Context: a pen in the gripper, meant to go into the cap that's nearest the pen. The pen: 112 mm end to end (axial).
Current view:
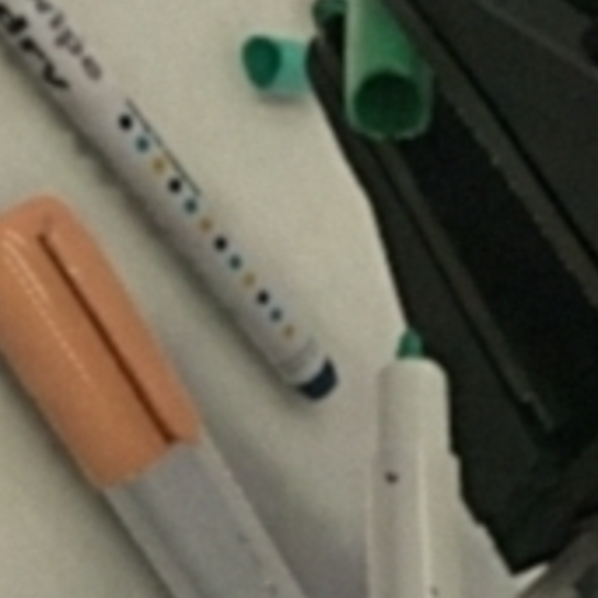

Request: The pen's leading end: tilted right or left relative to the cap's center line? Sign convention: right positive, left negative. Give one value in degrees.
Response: -1
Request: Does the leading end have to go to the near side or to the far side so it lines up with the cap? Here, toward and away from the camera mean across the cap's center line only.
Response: near side
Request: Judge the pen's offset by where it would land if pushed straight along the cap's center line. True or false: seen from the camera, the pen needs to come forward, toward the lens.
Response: True
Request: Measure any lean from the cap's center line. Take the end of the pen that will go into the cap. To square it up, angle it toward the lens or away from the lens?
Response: Away from the lens
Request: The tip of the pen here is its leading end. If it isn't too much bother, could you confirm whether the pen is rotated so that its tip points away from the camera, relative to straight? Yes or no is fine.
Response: No
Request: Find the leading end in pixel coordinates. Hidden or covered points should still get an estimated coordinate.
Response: [408, 330]
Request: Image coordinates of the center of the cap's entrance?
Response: [388, 104]
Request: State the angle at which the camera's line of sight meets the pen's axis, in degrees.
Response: 62
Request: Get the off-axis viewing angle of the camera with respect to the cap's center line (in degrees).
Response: 37
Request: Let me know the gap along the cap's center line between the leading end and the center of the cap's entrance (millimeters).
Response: 35.0
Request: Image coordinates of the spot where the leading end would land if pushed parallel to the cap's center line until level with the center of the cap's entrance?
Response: [405, 149]
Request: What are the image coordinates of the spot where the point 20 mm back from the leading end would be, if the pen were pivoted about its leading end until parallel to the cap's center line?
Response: [409, 451]
